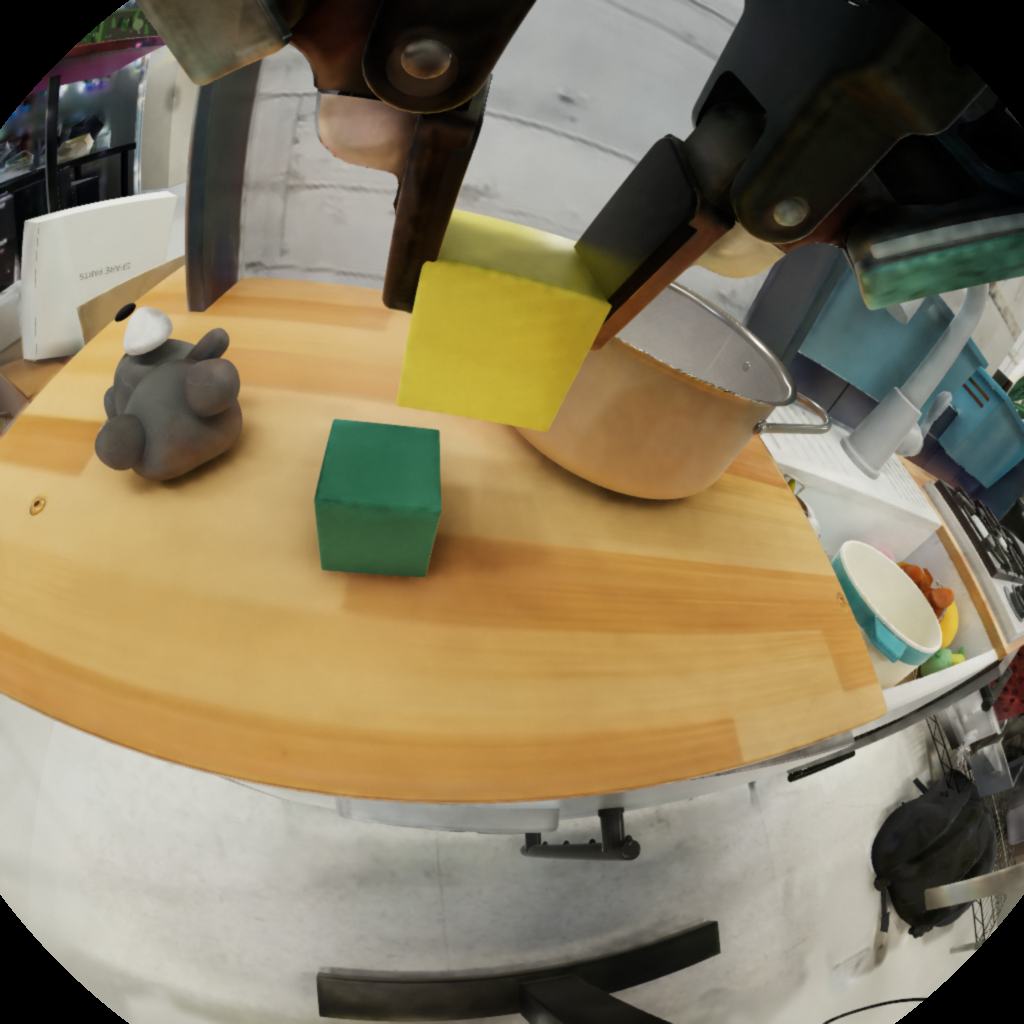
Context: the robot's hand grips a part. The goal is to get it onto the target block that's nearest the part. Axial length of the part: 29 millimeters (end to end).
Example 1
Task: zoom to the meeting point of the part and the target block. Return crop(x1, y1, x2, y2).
crop(190, 120, 670, 600)
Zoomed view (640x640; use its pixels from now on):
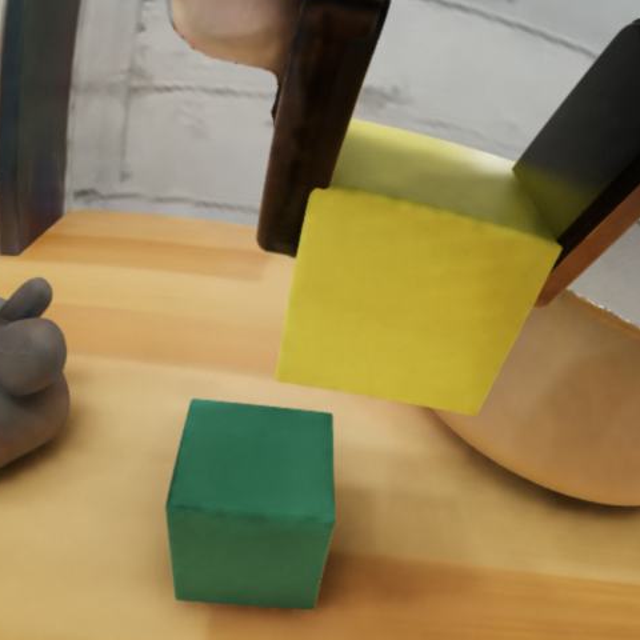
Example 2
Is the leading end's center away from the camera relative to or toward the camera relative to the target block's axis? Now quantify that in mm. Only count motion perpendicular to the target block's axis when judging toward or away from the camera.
Away, 0.9 mm
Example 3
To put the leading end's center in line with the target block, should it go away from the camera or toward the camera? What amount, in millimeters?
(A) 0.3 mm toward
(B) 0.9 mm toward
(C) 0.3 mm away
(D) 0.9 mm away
B
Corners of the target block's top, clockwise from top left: [190, 396], [334, 411], [337, 522], [163, 507]
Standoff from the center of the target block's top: 28.2 mm
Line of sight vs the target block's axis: 46°
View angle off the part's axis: 55°
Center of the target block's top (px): [256, 453]
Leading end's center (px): [378, 338]
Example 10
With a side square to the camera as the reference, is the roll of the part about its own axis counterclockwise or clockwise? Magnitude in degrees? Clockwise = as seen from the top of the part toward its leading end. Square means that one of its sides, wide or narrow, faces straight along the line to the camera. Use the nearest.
Counterclockwise, 10°
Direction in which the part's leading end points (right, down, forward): [-0.30, 0.56, 0.77]
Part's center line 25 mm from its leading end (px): [426, 194]
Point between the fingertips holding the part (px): [408, 236]
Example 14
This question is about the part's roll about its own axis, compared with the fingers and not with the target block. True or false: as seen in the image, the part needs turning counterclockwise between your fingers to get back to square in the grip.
True
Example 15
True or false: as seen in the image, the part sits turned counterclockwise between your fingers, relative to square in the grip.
False
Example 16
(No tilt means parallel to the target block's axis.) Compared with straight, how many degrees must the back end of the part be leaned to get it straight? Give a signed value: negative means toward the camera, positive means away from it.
+5°
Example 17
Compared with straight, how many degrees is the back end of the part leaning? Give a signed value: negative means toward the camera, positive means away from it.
-5°
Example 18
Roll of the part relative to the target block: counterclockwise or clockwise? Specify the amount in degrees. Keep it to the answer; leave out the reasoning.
Clockwise, 3°
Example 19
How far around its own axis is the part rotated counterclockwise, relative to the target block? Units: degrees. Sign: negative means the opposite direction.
-3
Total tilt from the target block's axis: 5°
